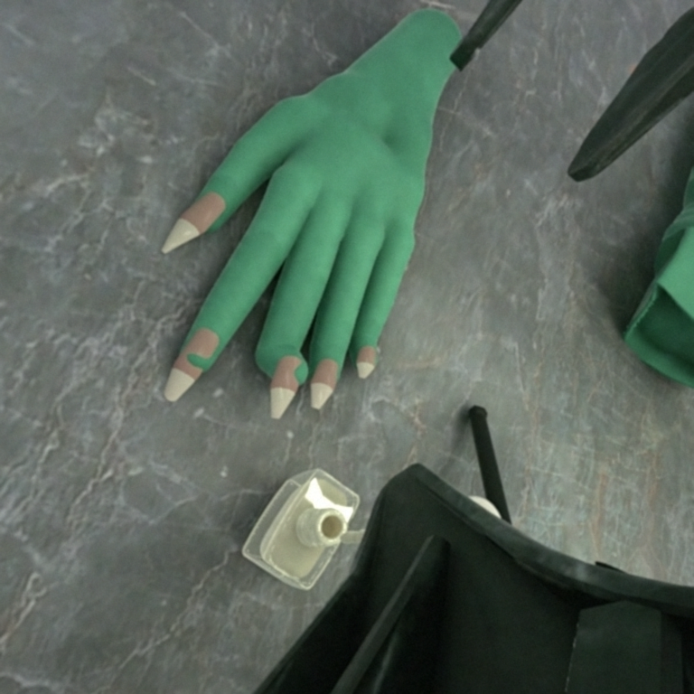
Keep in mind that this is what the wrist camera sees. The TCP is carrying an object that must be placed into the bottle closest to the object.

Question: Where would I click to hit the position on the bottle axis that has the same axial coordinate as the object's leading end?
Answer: (342, 526)
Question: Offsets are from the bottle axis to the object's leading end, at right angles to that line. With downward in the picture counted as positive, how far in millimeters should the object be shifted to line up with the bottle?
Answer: -3 mm
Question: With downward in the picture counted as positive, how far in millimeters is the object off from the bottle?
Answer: +3 mm
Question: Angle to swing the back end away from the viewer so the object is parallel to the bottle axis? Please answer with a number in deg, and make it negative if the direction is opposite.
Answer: -4
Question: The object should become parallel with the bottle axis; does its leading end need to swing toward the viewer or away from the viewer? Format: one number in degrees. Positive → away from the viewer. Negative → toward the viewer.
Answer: 4
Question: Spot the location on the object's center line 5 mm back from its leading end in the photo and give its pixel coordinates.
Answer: (351, 537)
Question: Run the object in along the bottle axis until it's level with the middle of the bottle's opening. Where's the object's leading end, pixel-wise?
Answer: (332, 537)
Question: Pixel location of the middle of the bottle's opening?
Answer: (331, 526)
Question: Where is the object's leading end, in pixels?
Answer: (342, 537)
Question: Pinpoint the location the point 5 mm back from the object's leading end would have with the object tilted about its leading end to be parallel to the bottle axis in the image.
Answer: (350, 537)
